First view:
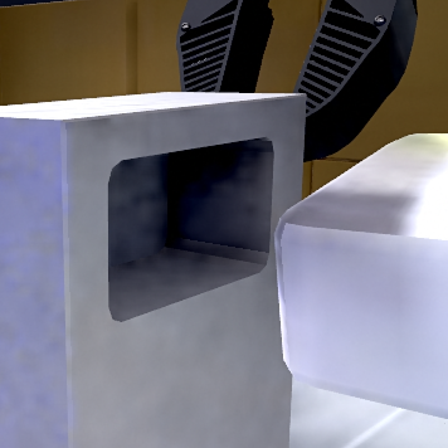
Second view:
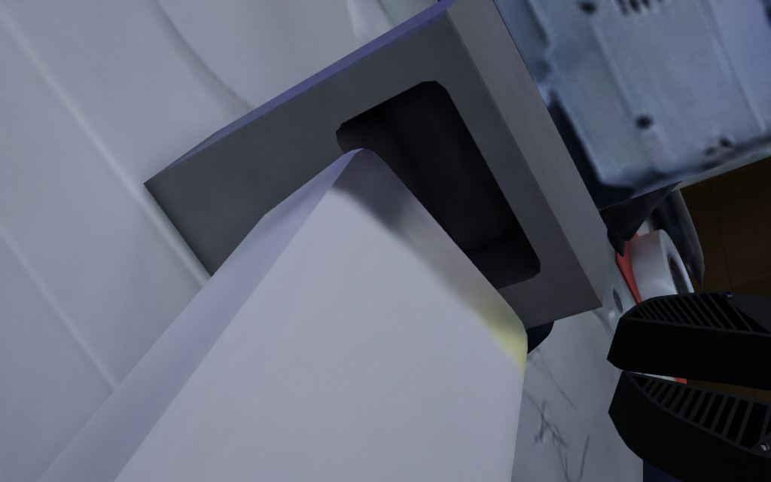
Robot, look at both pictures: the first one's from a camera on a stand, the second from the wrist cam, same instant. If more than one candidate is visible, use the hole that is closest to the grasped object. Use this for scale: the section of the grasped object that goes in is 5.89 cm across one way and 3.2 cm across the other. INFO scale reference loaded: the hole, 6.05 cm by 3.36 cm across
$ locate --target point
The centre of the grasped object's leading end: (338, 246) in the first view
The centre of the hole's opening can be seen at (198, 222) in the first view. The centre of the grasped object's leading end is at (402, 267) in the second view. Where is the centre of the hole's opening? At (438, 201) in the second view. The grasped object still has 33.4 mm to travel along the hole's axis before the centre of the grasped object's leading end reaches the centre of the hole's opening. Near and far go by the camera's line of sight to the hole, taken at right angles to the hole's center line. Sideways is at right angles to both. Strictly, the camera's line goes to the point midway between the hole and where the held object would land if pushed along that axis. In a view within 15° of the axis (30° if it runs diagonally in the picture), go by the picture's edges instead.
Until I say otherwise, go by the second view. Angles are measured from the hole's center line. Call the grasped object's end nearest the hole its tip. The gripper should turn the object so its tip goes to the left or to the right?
So the tip goes to the right.
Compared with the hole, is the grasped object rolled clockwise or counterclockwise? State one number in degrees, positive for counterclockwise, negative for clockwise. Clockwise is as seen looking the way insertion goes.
+10
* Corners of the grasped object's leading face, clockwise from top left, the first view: (264, 217), (392, 137), (395, 268), (277, 372)
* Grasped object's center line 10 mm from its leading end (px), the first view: (390, 251)
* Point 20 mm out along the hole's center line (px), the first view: (278, 234)
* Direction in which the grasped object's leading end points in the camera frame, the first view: [-0.71, -0.12, 0.69]
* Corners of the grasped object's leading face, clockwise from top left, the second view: (280, 214), (373, 143), (526, 320), (426, 371)
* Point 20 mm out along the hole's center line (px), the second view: (419, 238)
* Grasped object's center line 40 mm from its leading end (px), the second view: (352, 386)
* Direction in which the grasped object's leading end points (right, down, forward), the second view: [0.25, -0.50, 0.83]
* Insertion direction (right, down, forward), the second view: [0.29, -0.48, 0.82]
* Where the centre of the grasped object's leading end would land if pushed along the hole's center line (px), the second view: (437, 202)
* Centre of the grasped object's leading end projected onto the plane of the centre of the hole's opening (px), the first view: (198, 224)
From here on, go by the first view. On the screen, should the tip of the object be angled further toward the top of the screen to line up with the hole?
Yes
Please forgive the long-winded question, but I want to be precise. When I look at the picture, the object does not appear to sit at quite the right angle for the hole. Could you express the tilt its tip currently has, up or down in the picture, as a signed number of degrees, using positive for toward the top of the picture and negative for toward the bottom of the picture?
-2°
